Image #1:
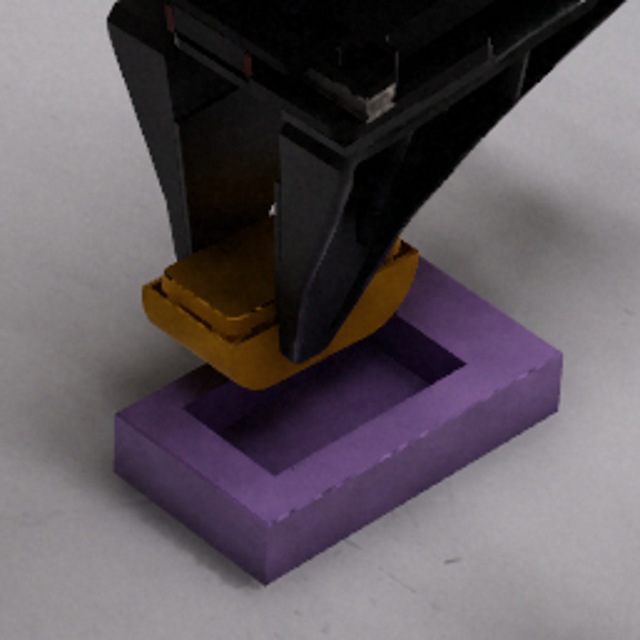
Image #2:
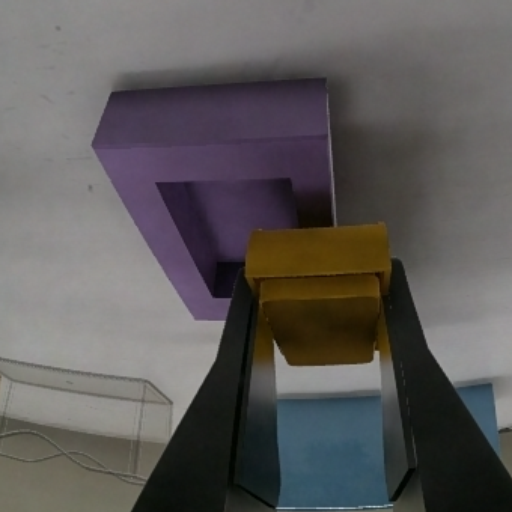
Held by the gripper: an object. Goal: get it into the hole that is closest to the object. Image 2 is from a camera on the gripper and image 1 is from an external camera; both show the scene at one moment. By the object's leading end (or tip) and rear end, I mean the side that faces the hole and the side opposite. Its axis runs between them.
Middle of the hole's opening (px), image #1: (325, 385)
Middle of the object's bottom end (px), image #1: (277, 330)
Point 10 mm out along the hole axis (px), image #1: (327, 354)
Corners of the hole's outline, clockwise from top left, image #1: (181, 408), (374, 299), (467, 364), (274, 476)
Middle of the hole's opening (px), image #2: (244, 250)
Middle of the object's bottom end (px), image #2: (324, 259)
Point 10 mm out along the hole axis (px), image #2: (241, 281)
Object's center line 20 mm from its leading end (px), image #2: (325, 324)
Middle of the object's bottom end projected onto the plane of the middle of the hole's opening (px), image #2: (323, 255)
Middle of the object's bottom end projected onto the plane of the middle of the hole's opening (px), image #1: (276, 334)
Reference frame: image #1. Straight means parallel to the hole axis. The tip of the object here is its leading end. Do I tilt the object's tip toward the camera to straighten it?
No.
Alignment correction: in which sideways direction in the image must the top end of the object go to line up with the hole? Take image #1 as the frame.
Left
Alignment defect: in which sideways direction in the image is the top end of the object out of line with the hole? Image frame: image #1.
Right
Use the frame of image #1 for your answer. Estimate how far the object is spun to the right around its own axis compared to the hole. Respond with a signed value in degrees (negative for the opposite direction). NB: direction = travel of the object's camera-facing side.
0
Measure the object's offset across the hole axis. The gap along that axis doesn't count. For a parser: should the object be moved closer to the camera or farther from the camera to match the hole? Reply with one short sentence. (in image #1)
It should be moved closer to the camera.
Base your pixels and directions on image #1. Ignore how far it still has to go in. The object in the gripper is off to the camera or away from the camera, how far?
Away from the camera, 19 mm.
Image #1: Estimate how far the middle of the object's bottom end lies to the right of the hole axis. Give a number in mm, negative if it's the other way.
-13
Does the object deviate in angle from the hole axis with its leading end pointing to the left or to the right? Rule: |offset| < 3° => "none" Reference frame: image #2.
none
